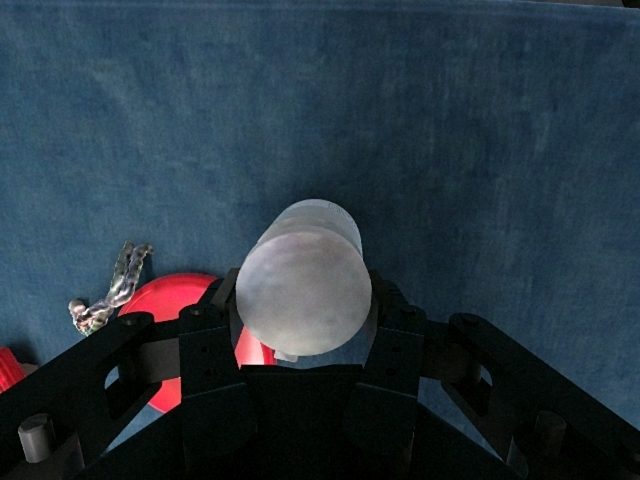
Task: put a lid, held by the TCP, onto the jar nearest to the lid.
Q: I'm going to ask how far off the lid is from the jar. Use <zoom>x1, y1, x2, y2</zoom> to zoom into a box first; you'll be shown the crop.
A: <zoom>190, 170, 390, 370</zoom>
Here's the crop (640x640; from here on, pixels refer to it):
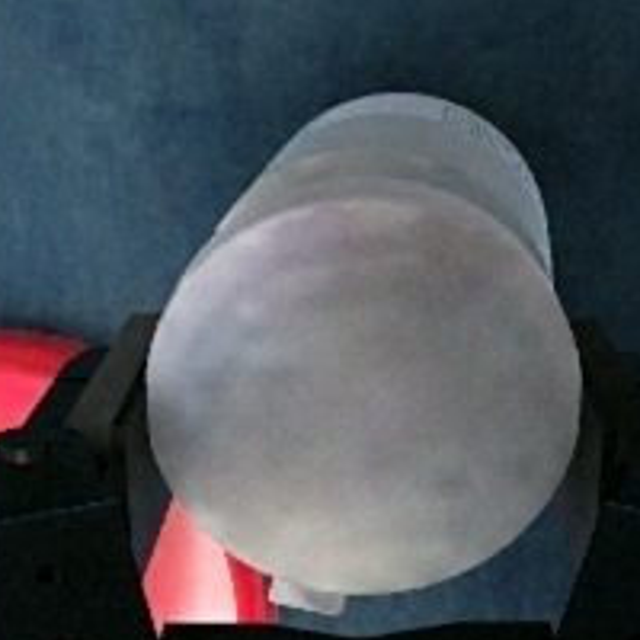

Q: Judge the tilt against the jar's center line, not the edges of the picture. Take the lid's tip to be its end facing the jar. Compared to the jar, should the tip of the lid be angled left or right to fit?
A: Right.

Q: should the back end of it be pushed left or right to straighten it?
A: left

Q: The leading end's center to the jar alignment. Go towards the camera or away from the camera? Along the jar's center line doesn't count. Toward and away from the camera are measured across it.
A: Towards

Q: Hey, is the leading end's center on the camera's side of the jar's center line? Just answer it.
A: No

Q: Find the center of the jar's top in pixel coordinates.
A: (373, 326)

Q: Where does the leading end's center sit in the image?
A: (365, 373)

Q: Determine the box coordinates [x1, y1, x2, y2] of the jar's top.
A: [192, 146, 558, 490]

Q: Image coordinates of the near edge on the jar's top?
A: (424, 154)

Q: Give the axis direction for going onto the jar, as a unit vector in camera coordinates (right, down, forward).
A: [0.08, -0.28, 0.96]

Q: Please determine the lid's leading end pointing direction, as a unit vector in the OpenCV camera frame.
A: [-0.03, -0.29, 0.96]

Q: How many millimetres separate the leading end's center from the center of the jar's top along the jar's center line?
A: 6.7 mm

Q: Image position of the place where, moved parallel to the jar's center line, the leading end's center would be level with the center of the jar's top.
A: (371, 352)

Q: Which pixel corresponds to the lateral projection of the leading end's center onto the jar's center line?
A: (367, 345)

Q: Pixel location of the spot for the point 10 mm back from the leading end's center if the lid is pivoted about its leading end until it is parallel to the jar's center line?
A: (355, 407)
